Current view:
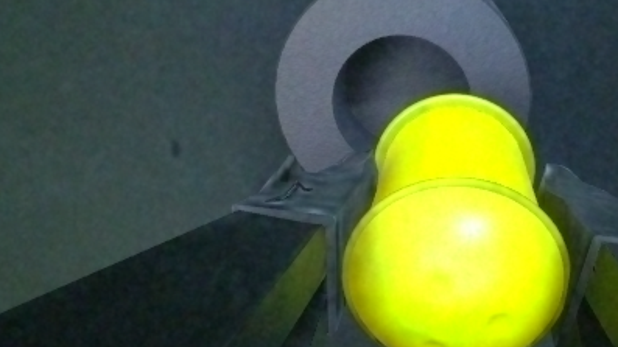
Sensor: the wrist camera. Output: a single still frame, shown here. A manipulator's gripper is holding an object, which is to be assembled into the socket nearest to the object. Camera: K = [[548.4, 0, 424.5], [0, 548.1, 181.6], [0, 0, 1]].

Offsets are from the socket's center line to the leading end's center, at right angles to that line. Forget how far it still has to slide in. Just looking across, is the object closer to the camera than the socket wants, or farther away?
farther away
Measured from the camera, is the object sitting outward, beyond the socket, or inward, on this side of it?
Outward
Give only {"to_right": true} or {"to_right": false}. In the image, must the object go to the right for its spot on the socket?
{"to_right": false}
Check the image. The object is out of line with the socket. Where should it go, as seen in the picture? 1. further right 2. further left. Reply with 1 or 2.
2
